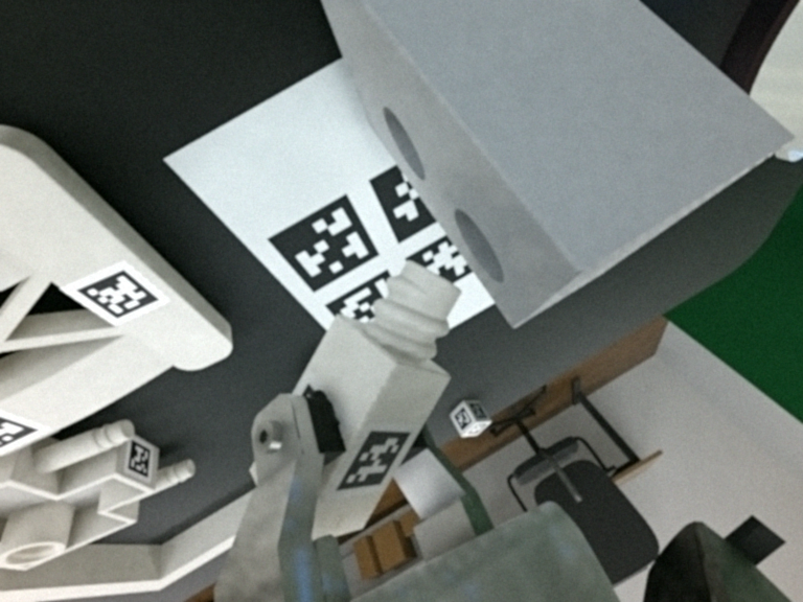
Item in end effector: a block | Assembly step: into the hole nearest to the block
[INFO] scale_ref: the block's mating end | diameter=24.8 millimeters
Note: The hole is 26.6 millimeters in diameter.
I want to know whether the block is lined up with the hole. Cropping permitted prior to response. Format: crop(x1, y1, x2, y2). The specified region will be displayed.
crop(180, 90, 600, 510)
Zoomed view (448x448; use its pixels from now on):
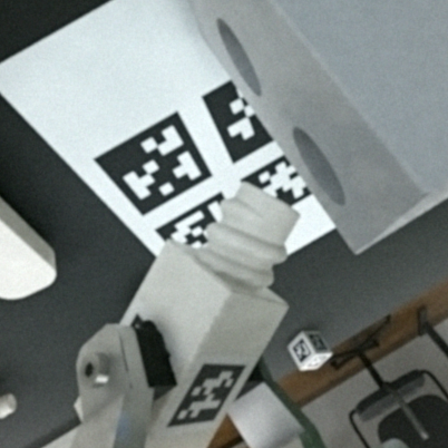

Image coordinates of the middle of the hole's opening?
[318, 167]

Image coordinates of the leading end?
[271, 197]

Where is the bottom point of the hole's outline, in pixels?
[342, 206]

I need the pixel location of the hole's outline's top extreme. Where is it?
[293, 128]

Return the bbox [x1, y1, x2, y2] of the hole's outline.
[292, 126, 345, 205]

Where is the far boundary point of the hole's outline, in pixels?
[310, 172]

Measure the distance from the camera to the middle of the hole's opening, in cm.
11.0 cm

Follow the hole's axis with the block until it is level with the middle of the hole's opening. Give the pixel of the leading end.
[317, 168]

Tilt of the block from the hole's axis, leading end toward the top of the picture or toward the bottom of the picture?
Up

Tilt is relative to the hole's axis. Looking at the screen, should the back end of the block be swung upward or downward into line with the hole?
upward

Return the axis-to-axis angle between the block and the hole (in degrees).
28
